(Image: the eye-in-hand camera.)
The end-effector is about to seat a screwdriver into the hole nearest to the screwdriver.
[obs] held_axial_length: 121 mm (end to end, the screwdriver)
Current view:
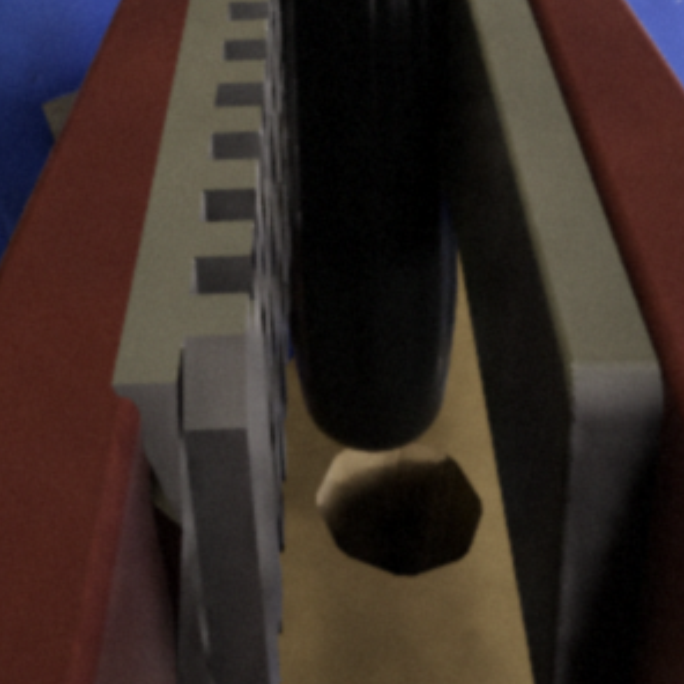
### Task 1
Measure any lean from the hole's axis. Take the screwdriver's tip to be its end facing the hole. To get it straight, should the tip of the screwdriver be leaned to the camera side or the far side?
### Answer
Lean it 3.0° to the far side.
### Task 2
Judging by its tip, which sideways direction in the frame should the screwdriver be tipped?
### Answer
Left
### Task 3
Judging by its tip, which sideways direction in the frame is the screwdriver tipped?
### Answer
Right
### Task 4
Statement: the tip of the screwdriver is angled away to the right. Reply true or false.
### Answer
true
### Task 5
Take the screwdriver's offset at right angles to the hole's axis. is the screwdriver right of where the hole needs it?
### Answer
no
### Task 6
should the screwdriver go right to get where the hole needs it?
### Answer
yes
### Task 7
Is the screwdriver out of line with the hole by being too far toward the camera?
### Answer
Yes
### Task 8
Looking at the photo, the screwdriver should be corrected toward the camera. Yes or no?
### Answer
No
